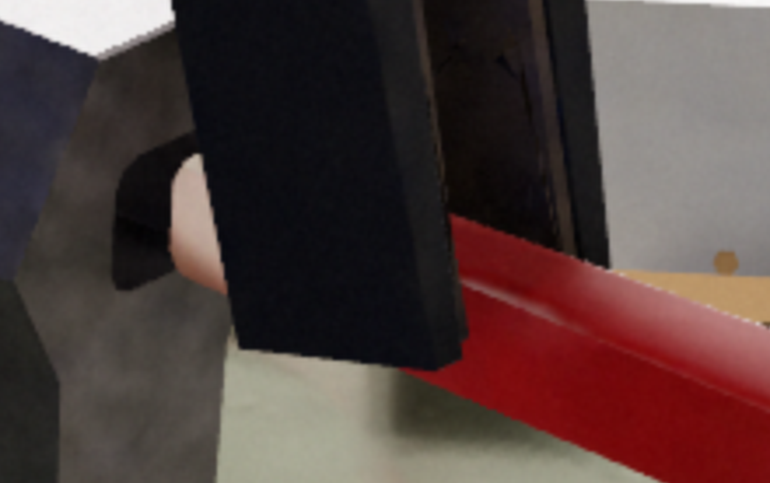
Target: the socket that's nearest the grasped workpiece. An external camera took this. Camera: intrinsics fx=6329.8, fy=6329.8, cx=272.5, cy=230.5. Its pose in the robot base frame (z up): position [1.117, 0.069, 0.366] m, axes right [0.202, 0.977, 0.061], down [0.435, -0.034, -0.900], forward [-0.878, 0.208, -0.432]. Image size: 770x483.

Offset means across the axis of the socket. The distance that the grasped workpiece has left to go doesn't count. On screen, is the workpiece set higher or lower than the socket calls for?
higher
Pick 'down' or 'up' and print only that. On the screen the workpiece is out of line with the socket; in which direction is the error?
up
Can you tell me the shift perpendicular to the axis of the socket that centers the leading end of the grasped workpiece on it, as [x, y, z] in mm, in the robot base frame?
[1.4, -1.7, -0.5]
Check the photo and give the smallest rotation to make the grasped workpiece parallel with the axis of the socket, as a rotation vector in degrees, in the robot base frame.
[0, 1, 0]
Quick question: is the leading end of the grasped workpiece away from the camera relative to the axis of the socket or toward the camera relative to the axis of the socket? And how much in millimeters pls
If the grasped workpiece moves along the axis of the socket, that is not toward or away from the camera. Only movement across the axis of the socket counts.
away, 2 mm
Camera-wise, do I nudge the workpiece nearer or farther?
nearer
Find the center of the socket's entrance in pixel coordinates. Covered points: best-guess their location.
(163, 210)
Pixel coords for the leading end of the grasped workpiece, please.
(188, 203)
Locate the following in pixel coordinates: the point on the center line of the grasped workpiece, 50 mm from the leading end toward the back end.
(592, 356)
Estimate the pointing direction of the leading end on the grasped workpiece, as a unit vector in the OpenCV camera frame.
[-0.79, -0.30, 0.54]
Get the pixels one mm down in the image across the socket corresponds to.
9.9
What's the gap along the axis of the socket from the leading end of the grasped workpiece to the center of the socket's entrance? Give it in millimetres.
1 mm
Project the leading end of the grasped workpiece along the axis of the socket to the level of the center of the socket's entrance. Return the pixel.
(177, 199)
